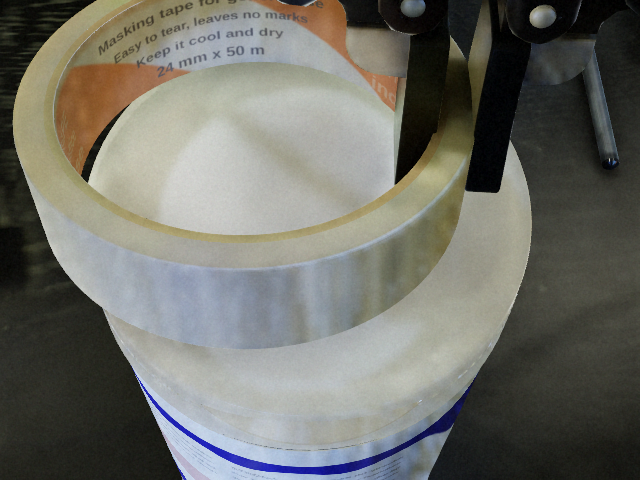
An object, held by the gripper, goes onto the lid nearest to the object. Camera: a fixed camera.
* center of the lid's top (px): [310, 185]
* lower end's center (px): [254, 174]
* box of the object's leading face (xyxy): [42, 43, 462, 349]
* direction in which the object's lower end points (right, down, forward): [-0.01, 0.64, 0.77]
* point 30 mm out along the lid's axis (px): [312, 107]
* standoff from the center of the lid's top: 10 mm
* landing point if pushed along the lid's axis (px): [256, 197]
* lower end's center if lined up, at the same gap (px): [311, 162]
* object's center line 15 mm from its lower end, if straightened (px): [251, 135]
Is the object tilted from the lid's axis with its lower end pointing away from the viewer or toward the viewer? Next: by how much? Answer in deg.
toward, 11 deg
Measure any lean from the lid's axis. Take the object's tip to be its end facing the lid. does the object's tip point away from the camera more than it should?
no
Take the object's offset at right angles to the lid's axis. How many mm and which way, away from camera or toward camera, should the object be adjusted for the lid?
3 mm away from the camera.
